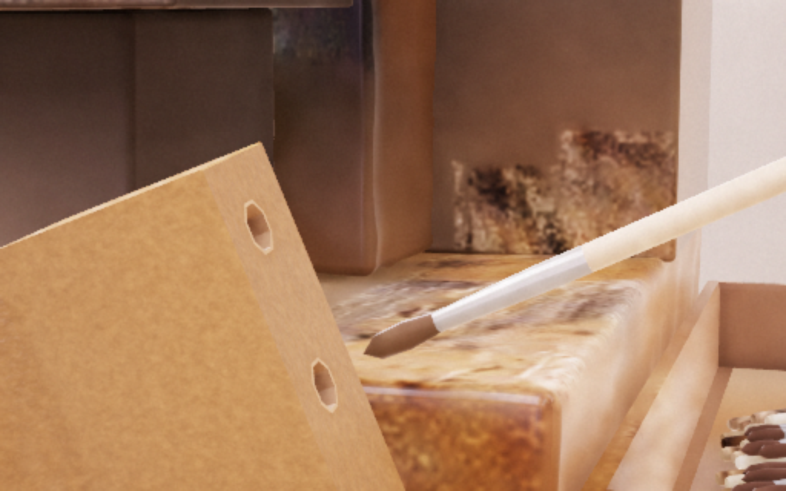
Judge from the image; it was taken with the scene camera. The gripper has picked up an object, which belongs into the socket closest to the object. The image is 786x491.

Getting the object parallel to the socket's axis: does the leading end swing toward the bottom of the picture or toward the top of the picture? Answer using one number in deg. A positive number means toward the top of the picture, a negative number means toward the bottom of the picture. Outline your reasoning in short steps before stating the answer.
Leading end at (362, 354)
50 mm back along its center line: (574, 264)
If it were straight, that would be at (581, 281)
The difference has a component of 18.5 px toward the top of the picture
At about 4.9 px/mm, that's 18.5 / 4.9 = 3.8 mm
Its tail end leans asin(3.8 / 50) = 4° that way, so its leading end points toward the bottom of the picture
So: +4
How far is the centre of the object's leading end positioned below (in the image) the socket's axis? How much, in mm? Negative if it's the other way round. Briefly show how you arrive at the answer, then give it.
Leading end at (362, 354), socket at (324, 385)
Gap along the axis ≈ 9.6 mm
Pushed straight in, it lands at (323, 367)
Its miss has a component of 17.5 px toward the top of the picture
Scale that way ≈ 4.63 px/mm
Offset = 17.5 / 4.63 = 3.8 mm
So: -3.8
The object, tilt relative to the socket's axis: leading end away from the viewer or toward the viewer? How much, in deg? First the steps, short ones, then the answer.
If it were straight, the object would be seen about 70° from end-on
It's seen about 70° from end-on
Its tail end leans 70 - 70 = 0°
So: 0°
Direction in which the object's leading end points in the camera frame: [-0.87, 0.39, 0.29]
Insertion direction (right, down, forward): [-0.90, 0.32, 0.30]
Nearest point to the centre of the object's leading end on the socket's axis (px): (364, 372)
